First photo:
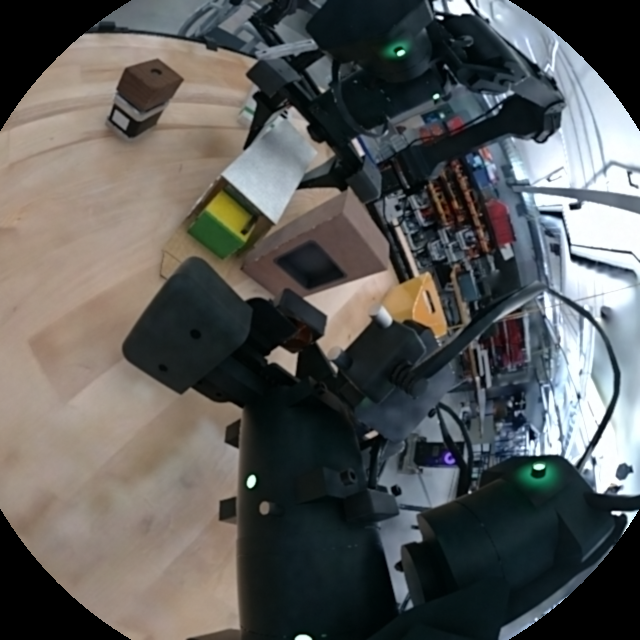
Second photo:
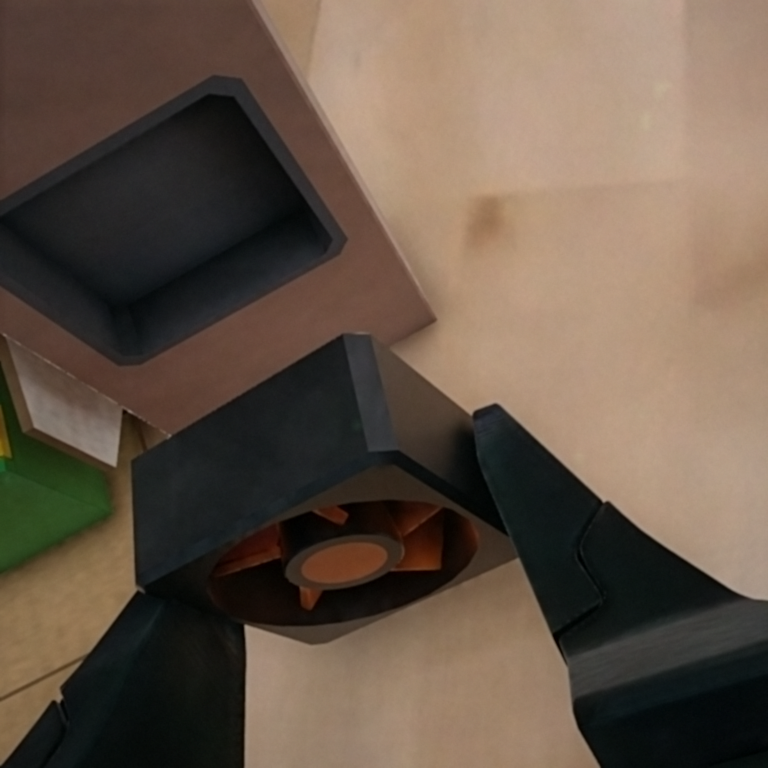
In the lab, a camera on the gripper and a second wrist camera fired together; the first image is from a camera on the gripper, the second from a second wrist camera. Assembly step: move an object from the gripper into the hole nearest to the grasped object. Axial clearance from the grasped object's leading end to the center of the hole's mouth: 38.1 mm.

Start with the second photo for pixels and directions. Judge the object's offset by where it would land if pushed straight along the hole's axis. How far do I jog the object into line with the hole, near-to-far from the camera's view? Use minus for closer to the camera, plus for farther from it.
-11 mm
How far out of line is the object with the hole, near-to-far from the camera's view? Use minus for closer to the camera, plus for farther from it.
+11 mm
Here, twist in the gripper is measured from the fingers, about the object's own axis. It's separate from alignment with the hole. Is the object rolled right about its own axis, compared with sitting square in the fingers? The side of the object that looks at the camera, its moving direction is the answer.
no
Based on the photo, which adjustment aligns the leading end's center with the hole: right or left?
left
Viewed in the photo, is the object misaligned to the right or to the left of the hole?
Right
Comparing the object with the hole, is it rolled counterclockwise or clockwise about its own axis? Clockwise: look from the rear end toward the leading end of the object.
counterclockwise
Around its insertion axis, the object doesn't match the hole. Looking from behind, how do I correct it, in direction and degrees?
Clockwise by 13°
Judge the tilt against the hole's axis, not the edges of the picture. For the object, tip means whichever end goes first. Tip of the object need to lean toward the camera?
Yes
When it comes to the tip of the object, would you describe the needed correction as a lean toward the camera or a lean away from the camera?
Toward
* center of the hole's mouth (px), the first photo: (309, 268)
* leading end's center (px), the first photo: (293, 314)
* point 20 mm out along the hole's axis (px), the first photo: (304, 286)
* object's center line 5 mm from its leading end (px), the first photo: (291, 318)
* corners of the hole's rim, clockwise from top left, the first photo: (274, 261), (312, 241), (345, 276), (307, 289)
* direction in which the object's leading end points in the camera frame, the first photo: [0.16, -0.73, 0.67]
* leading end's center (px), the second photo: (323, 448)
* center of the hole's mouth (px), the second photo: (170, 244)
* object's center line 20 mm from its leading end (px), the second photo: (345, 570)
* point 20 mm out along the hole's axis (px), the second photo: (205, 342)
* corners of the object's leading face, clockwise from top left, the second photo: (117, 460), (357, 317), (505, 438), (299, 541)
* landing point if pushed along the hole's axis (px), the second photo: (247, 261)
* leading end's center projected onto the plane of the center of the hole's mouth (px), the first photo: (304, 277)
